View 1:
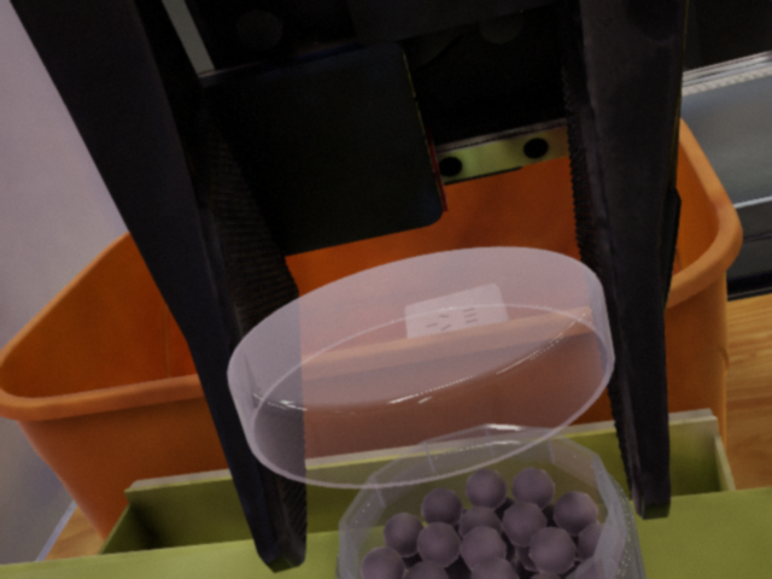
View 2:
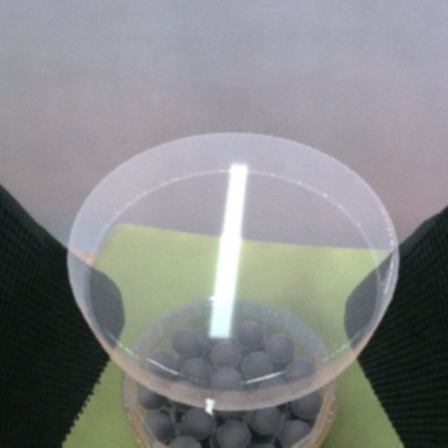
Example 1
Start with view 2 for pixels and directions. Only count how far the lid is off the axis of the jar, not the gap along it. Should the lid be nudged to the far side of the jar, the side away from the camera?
No
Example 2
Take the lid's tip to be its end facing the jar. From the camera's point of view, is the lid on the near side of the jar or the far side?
The far side.
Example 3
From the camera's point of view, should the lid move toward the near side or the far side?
Toward the near side.
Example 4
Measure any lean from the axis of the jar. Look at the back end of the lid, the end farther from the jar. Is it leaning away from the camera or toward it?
Toward it
